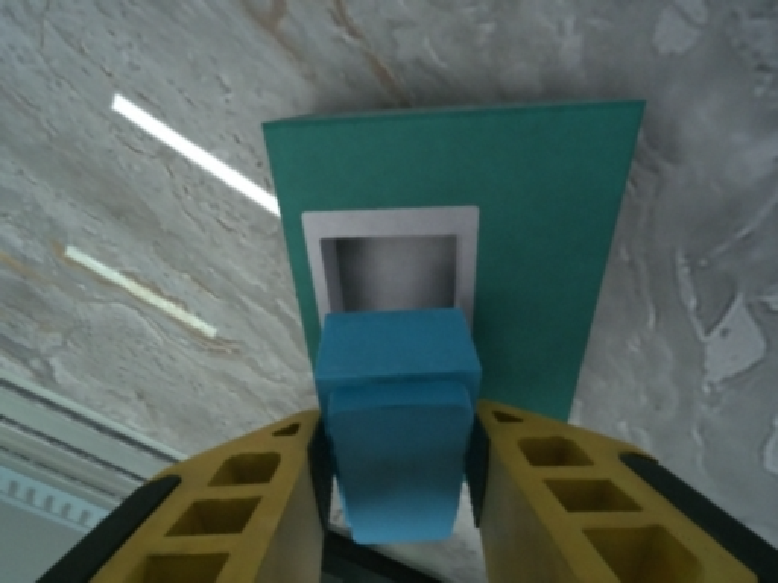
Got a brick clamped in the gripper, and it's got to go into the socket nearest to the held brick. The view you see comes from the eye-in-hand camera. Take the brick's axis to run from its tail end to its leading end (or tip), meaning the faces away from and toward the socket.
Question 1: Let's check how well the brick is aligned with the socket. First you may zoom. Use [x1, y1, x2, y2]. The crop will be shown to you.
[190, 150, 570, 530]
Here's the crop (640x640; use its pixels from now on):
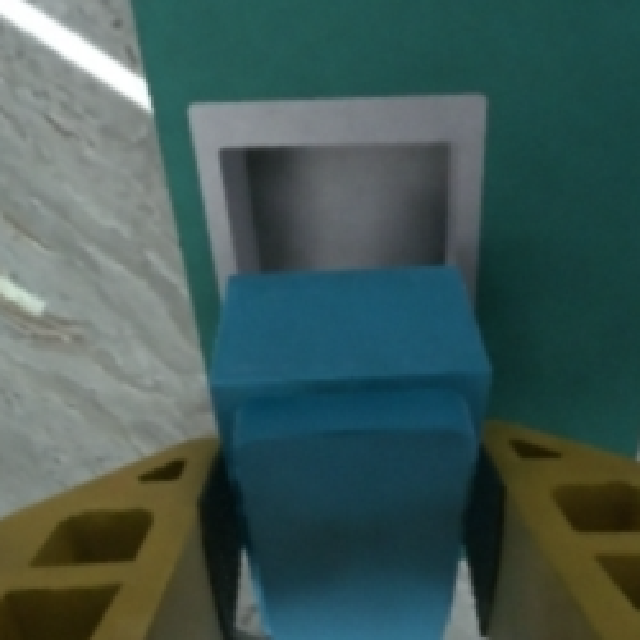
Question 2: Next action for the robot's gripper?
Tilt the brick's tail end 6.9° left and 6.6° closer to the camera, pivoting on its leading end. Shift the brick 0.14 cm left and 1.14 cm closer to the camera. Then push it straight in.
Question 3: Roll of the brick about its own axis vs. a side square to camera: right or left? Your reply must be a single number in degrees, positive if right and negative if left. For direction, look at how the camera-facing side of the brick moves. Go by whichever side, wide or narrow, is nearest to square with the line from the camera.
1.1
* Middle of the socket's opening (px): (347, 332)
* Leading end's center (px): (347, 419)
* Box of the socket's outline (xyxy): [217, 141, 459, 473]
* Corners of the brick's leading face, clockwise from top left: (226, 274), (460, 264), (431, 520), (269, 527)
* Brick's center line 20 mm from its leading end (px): (354, 538)
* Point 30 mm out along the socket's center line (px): (331, 478)
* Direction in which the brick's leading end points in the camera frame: [-0.03, -0.58, 0.81]
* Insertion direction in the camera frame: [0.08, -0.48, 0.87]
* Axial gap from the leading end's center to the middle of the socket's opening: 0.84 cm
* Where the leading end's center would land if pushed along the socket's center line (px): (350, 385)
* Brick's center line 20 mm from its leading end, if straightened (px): (338, 527)
